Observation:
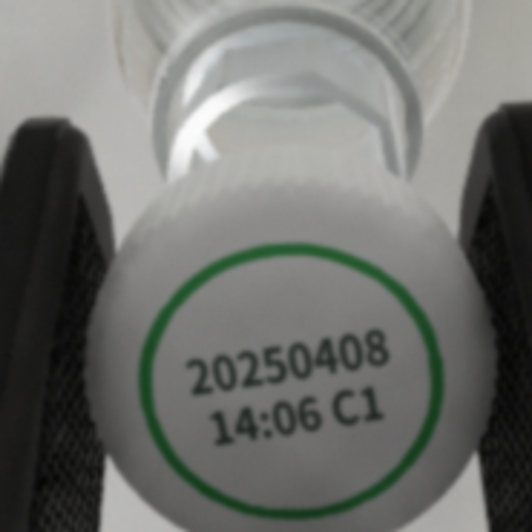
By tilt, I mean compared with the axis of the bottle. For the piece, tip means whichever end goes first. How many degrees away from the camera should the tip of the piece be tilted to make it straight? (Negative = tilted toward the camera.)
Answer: -14°
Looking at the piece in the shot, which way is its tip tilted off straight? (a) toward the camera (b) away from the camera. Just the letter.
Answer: b
